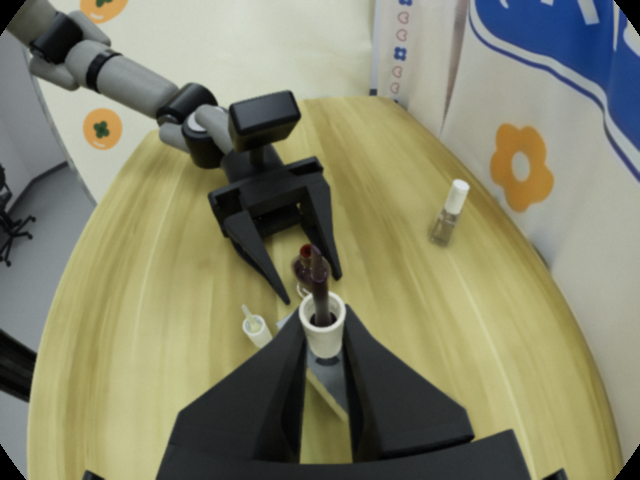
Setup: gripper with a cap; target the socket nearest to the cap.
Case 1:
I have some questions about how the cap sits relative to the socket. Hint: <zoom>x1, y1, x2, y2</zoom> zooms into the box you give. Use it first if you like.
<zoom>270, 280, 380, 390</zoom>
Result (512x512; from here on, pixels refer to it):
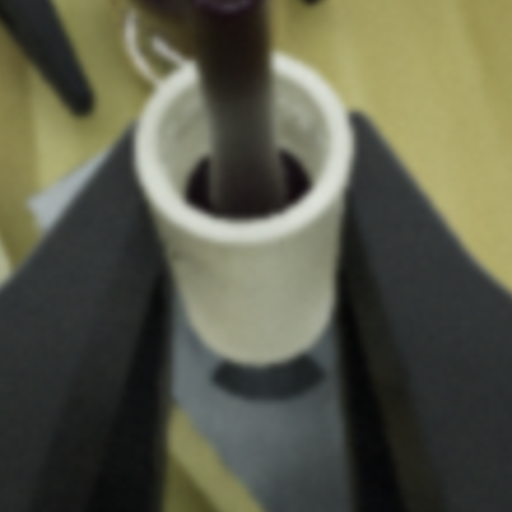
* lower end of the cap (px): [259, 296]
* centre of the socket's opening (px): [266, 328]
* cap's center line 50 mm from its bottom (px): [237, 87]
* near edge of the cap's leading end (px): [261, 366]
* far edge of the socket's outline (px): [264, 256]
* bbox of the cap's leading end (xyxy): [185, 229, 332, 365]
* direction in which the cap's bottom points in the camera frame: [0.05, 0.64, 0.76]
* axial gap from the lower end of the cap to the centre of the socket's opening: 6.0 mm
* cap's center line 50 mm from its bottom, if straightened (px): [250, 71]

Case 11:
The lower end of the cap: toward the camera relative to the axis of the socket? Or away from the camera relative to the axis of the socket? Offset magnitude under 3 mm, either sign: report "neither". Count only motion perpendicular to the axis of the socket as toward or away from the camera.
neither

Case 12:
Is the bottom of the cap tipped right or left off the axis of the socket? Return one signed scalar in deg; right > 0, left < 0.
1.1

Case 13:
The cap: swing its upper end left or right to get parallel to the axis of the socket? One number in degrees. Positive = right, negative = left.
1.1

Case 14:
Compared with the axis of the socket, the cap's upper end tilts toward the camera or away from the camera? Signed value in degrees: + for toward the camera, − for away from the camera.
1.5
